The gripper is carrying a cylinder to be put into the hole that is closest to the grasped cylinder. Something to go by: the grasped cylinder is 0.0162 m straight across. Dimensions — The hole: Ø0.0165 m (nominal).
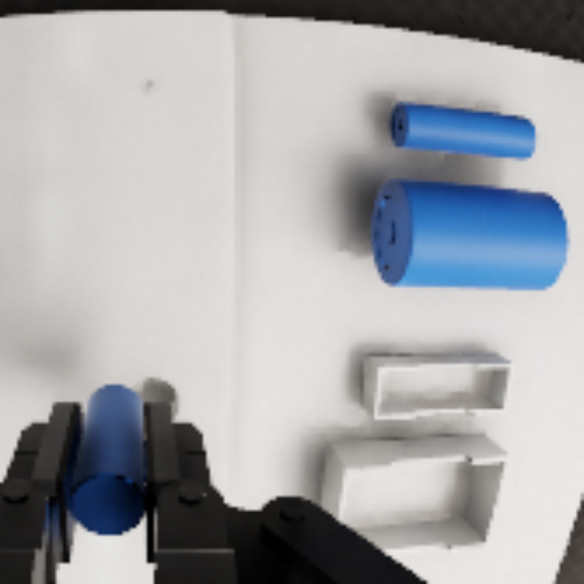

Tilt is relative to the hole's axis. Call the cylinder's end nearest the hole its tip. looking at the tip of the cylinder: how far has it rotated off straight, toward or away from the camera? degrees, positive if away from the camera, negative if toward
-3.2°
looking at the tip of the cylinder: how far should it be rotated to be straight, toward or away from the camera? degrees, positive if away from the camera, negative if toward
+3.2°
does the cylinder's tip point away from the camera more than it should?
no
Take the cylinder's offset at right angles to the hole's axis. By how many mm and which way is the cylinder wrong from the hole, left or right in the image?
11 mm left
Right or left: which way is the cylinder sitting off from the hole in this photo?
left
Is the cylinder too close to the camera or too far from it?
Too close
